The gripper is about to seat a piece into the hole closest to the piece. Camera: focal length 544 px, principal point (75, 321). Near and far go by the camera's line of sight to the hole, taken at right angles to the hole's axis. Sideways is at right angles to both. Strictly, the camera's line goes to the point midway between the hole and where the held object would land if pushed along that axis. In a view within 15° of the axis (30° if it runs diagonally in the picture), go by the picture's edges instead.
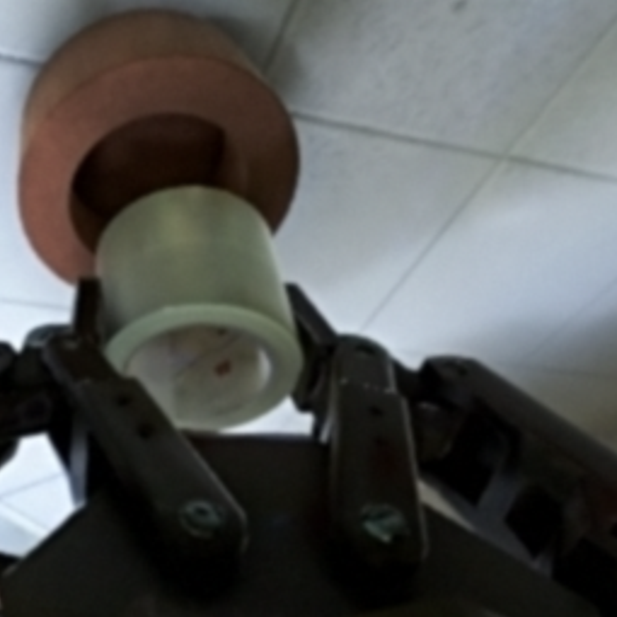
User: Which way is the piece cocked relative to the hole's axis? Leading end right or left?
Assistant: Right
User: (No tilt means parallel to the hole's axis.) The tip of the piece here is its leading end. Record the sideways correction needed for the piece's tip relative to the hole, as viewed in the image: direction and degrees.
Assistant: Left, 7°
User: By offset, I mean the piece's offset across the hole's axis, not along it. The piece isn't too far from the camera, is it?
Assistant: Yes, it is.
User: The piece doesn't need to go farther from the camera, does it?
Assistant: No, it doesn't.
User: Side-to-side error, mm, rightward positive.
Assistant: 2 mm
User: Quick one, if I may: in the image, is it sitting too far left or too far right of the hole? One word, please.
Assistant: right
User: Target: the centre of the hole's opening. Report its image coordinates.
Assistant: (157, 201)
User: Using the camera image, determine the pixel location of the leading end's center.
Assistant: (181, 260)
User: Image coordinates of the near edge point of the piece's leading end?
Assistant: (160, 190)
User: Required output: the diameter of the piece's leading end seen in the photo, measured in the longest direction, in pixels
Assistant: 176 px
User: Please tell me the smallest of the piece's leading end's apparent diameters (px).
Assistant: 131 px
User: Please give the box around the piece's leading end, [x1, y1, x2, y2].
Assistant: [96, 186, 271, 319]
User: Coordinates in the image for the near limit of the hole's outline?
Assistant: (132, 119)
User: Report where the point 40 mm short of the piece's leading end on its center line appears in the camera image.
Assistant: (193, 354)
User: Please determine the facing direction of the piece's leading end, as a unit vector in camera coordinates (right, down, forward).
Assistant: [0.05, -0.73, 0.68]
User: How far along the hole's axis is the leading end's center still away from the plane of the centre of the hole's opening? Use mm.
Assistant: 10 mm
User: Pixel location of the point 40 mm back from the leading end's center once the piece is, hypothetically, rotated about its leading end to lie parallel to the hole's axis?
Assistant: (209, 350)
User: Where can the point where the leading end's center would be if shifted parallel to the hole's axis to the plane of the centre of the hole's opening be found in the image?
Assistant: (176, 242)
